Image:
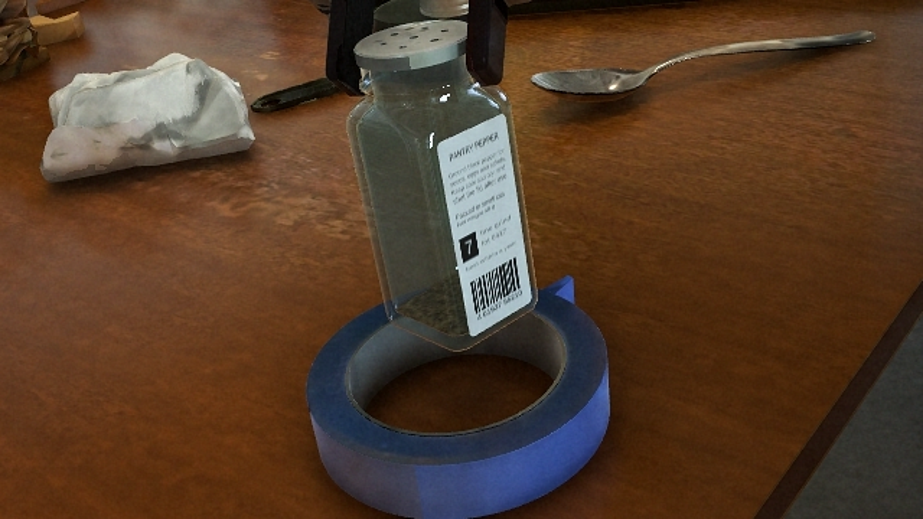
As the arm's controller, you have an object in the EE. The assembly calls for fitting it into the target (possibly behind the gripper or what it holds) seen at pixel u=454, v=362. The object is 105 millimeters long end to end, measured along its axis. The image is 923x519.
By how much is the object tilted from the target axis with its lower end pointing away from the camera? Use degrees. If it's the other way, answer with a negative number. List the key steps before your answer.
If it were straight, the object would be seen about 56° from end-on
It's seen about 61° from end-on
Its top leans 61 - 56 = 5° away from the camera, so its lower end points toward the camera
=> -5
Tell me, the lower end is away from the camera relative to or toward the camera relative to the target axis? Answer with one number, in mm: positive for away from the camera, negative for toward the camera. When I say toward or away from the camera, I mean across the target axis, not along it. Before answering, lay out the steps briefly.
Lower end at (463, 314), target at (454, 362)
Gap along the axis ≈ 8.4 mm
Pushed straight in, it lands at (466, 333)
Its miss has a component of 26.5 px away from the camera
Scale that way ≈ 1.61 px/mm
Offset = 26.5 / 1.61 = 16.5 mm
=> 16.5
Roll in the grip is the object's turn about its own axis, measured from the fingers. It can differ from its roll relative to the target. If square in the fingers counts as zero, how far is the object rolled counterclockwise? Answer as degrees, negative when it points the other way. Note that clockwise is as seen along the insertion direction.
-33
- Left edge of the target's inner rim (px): (347, 381)
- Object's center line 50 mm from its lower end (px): (440, 190)
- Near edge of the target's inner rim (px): (466, 431)
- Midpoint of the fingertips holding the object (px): (415, 87)
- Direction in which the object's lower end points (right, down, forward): [0.16, 0.88, 0.44]
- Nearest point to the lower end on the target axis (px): (451, 343)
